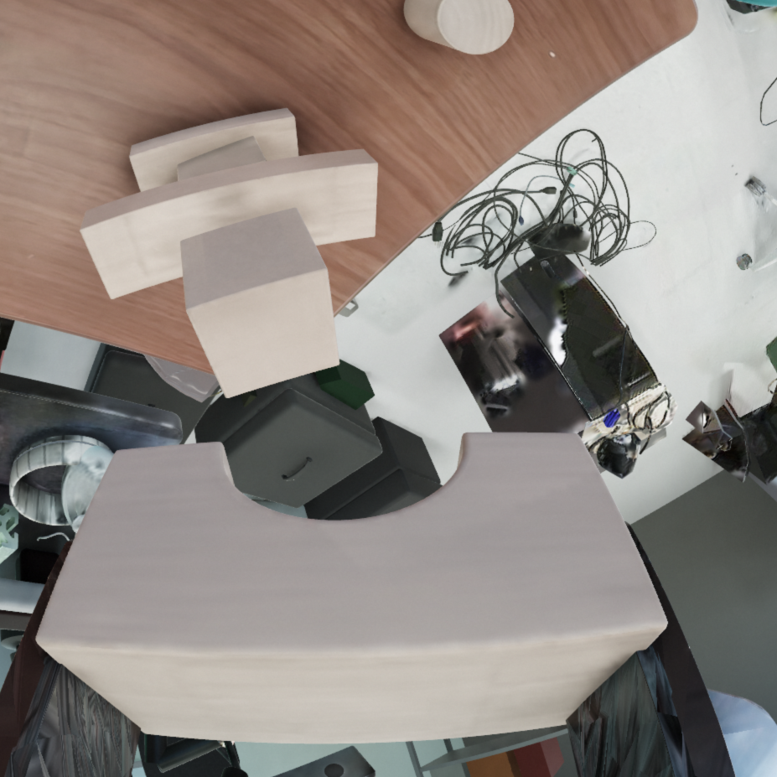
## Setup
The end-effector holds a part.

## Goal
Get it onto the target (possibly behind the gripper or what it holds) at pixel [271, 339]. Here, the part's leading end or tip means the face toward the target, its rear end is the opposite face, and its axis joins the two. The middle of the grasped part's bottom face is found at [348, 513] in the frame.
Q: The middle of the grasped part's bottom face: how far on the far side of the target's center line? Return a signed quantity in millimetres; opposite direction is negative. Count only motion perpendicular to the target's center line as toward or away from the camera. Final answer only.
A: -10.6

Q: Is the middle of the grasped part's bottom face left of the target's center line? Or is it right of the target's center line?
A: right

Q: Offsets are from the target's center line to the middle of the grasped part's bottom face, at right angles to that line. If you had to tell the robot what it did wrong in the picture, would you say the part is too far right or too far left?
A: I'd say it's too far right.

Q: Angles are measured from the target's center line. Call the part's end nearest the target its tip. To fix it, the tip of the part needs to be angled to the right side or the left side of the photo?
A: It needs to be angled to the left side.

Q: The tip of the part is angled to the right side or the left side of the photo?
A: It is angled to the right side.

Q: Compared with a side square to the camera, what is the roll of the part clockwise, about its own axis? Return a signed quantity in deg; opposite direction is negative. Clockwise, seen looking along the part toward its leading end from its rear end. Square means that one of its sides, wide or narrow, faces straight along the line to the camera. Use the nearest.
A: -1.9

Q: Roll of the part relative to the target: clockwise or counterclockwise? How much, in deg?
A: 4.5° clockwise

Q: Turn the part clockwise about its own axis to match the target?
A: no

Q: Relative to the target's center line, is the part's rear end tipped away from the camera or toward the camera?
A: toward

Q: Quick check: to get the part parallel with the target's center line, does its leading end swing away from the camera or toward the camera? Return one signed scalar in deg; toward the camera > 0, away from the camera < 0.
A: 19.4
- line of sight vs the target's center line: 43.1°
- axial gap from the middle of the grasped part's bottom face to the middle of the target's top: 49.6 mm
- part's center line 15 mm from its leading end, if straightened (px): [380, 613]
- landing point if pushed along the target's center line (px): [277, 298]
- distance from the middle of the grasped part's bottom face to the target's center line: 11.3 mm
